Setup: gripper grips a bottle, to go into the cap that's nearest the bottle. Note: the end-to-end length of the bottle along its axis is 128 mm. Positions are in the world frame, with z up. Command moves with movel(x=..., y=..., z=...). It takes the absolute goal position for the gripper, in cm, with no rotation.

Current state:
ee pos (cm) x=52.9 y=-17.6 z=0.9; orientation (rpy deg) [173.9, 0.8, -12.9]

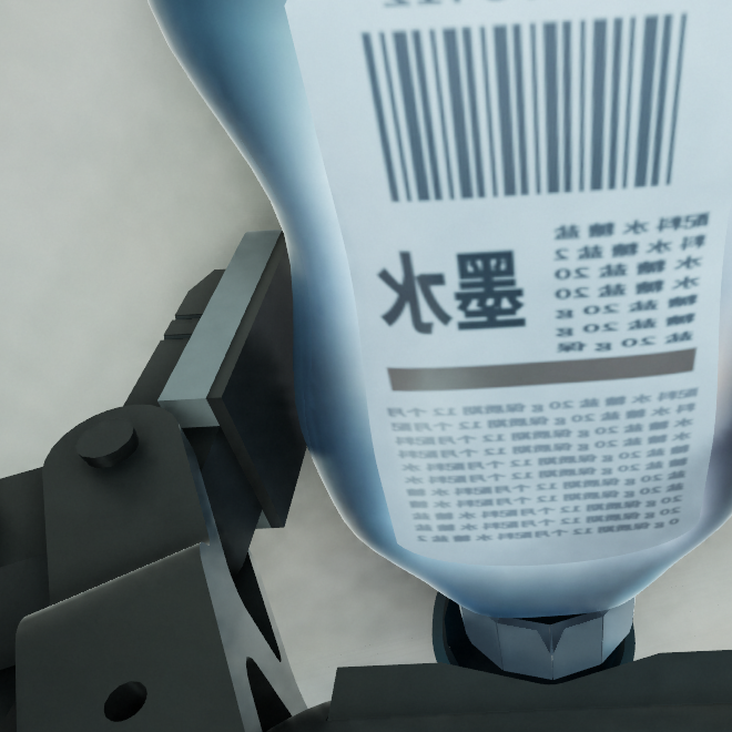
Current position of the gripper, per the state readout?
x=52.9 y=-17.6 z=0.9
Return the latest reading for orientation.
[173.9, 0.8, -12.9]
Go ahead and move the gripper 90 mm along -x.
movel(x=43.9, y=-17.6, z=0.9)
